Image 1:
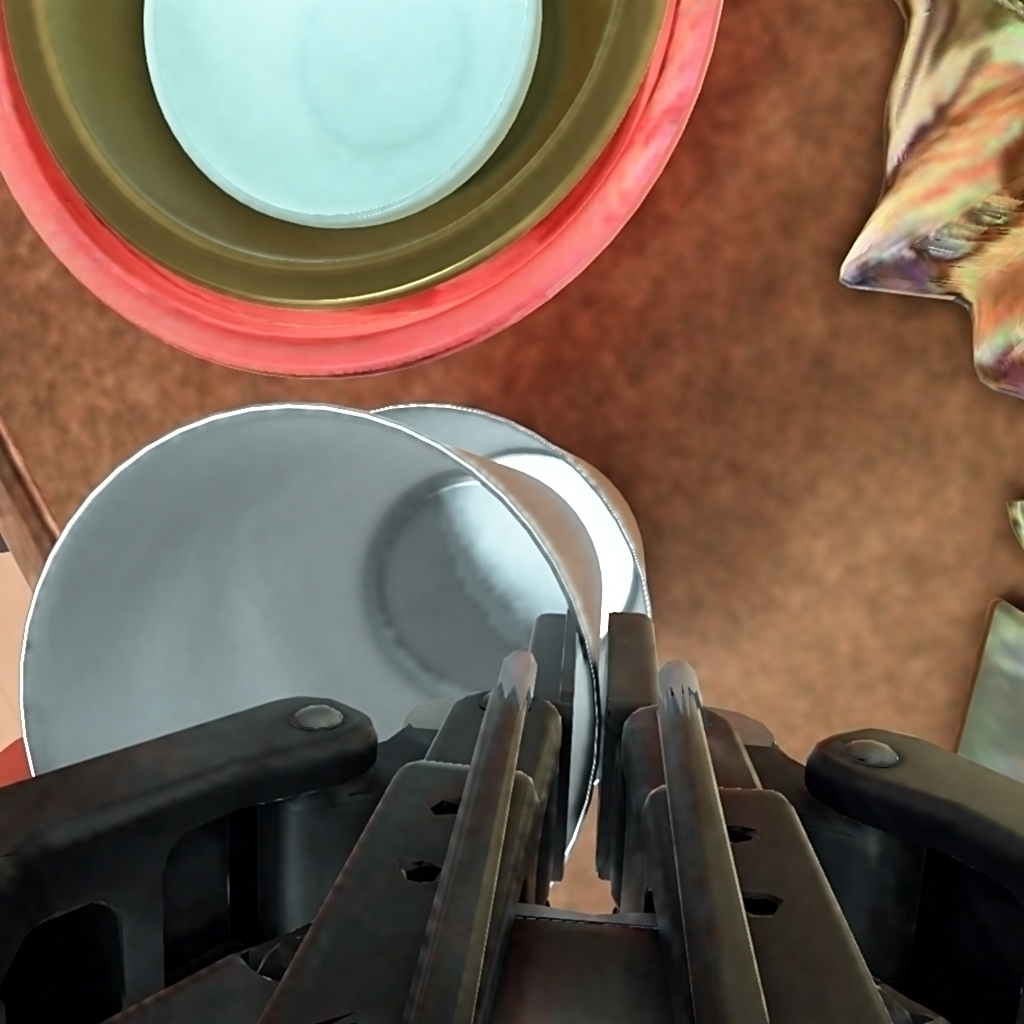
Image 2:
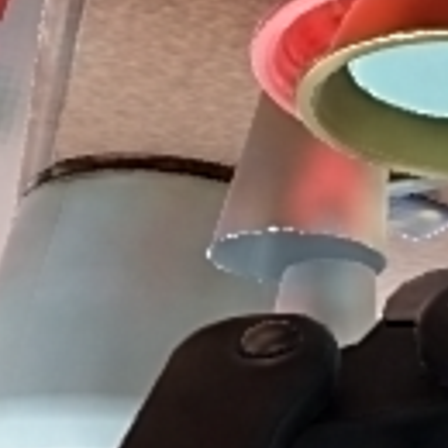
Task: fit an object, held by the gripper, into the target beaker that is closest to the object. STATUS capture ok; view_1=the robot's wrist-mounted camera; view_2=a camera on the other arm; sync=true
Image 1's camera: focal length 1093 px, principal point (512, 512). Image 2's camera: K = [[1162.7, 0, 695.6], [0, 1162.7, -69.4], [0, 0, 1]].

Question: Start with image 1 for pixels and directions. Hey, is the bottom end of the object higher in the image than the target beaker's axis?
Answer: Yes
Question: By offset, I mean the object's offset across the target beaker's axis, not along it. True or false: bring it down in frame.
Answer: True
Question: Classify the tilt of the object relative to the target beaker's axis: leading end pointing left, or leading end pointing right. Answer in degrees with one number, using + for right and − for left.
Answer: -2
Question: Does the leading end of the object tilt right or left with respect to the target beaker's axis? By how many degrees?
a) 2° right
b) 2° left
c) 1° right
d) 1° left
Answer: b
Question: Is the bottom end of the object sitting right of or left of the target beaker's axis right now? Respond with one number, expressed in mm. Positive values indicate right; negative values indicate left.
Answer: 15.9
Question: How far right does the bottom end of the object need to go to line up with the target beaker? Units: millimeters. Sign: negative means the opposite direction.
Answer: -15.9
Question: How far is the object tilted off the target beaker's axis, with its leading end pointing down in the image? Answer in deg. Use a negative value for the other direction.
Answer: 1
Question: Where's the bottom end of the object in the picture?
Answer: (481, 585)
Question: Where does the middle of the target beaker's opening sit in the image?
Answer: (424, 630)
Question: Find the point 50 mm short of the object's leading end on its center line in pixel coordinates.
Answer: (428, 620)
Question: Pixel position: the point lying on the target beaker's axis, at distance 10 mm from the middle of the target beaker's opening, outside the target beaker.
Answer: (412, 639)
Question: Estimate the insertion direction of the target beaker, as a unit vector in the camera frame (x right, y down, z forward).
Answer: [0.21, -0.09, 0.97]
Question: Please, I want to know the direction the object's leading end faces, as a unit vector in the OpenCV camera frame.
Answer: [0.18, -0.07, 0.98]
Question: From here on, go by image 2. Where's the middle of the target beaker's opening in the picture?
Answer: (299, 259)
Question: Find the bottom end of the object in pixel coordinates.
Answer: (330, 270)
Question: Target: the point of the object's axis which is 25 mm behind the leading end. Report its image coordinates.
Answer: (326, 309)
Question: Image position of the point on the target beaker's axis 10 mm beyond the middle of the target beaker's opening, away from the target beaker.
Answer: (296, 275)
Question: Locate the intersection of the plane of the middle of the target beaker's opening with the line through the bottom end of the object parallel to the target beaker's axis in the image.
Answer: (331, 262)
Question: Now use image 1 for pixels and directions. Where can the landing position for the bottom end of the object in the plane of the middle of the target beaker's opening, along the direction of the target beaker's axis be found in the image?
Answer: (487, 581)
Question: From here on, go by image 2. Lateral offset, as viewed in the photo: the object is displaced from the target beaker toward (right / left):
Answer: Right
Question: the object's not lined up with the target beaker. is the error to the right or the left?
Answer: to the right
